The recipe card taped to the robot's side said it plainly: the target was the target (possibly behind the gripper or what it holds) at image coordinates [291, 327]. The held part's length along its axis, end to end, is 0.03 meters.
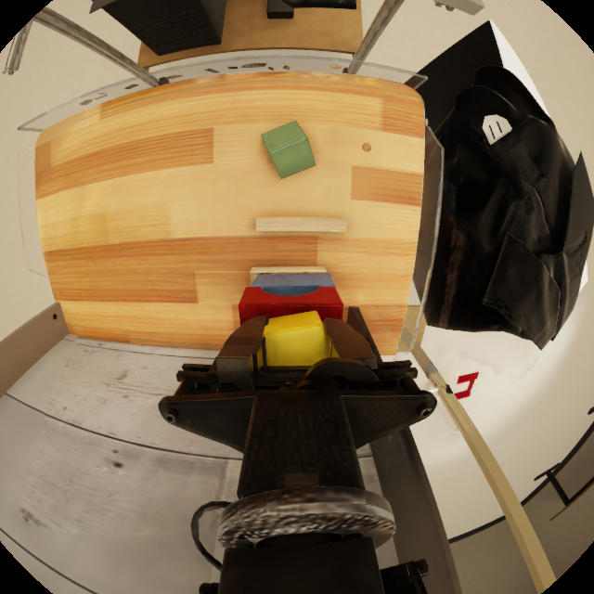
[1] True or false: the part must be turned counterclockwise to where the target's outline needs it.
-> False

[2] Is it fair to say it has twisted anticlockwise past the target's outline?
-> Yes

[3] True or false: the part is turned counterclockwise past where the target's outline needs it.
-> True

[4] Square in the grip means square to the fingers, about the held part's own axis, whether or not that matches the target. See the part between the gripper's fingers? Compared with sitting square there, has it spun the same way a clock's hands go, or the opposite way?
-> It has spun the opposite way to a clock's hands, by 9.2°.

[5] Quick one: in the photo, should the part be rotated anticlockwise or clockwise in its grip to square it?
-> It should be rotated clockwise in its grip.

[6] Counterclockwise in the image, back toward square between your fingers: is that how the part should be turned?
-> No

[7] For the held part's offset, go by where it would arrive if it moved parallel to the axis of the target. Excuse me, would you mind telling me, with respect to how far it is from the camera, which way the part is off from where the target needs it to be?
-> Too far from the camera

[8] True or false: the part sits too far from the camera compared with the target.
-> True

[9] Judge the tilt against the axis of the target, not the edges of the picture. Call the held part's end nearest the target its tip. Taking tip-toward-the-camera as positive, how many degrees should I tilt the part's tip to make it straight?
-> 14.9 degrees

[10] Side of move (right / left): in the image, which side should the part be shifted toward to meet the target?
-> Left

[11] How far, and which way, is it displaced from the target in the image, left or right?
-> 3 mm right
